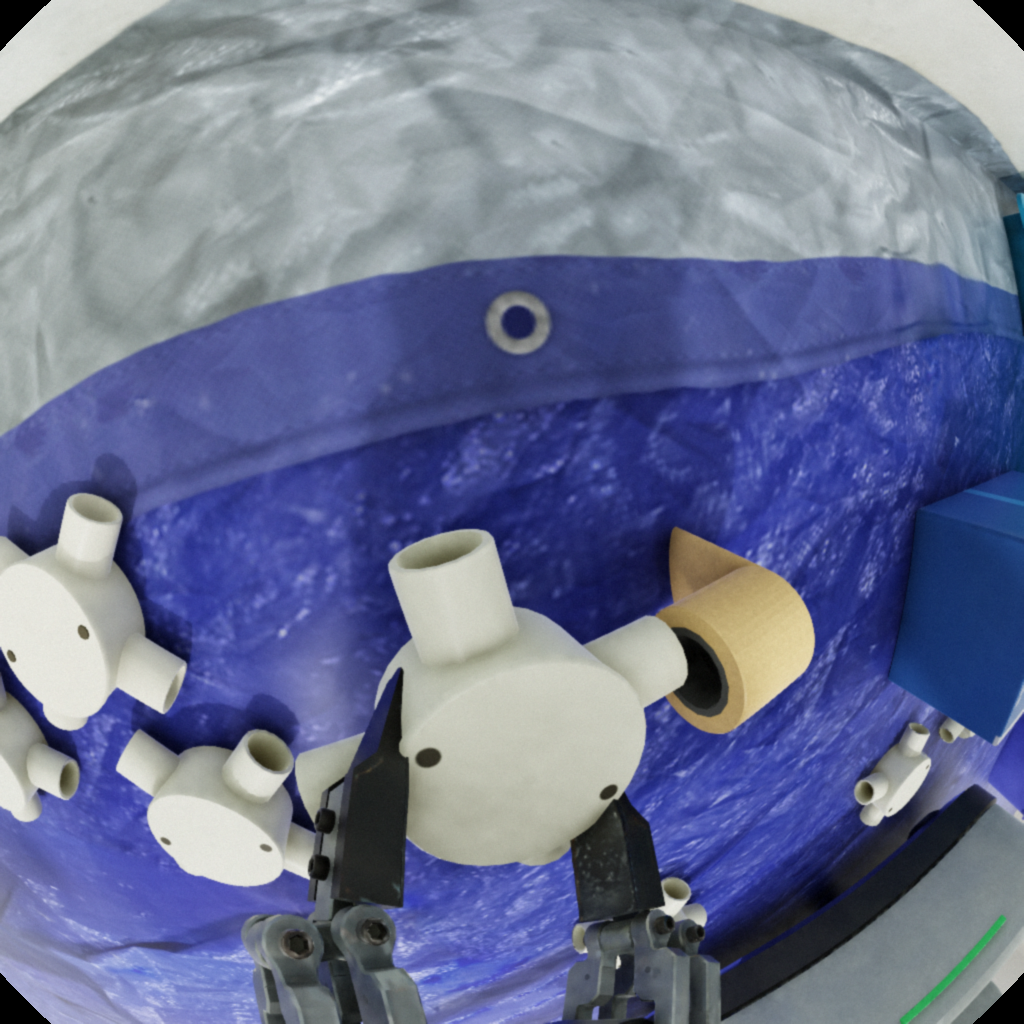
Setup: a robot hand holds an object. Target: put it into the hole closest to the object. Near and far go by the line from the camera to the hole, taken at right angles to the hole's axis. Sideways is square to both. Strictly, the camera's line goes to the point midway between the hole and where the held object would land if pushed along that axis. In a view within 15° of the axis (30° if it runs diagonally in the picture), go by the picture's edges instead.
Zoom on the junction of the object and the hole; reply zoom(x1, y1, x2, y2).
zoom(210, 380, 720, 890)
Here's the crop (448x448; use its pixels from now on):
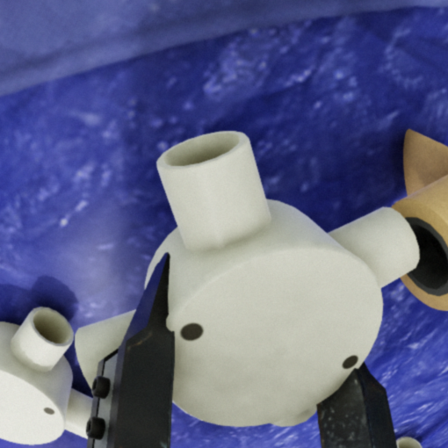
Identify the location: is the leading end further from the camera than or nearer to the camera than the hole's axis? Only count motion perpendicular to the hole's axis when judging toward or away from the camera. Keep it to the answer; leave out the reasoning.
further
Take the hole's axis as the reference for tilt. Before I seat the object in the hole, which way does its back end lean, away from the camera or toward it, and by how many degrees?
Away from the camera, by 5 degrees.
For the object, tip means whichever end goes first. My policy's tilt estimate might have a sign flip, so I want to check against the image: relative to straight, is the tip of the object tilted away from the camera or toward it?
The tip is tilted toward the camera.
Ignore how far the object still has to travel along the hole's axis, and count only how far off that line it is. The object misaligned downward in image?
No
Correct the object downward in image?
Yes
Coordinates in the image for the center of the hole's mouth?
(423, 257)
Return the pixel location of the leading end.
(398, 238)
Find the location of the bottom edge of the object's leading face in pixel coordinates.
(414, 268)
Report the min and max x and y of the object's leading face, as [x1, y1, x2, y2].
[378, 206, 420, 268]
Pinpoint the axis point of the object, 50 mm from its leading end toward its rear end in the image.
(267, 301)
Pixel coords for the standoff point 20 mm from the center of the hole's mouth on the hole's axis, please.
(378, 284)
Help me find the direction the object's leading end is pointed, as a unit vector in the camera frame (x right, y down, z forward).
[0.91, -0.31, 0.28]
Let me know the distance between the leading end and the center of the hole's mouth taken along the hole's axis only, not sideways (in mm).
4.2 mm
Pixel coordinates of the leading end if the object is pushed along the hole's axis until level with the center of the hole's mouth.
(407, 233)
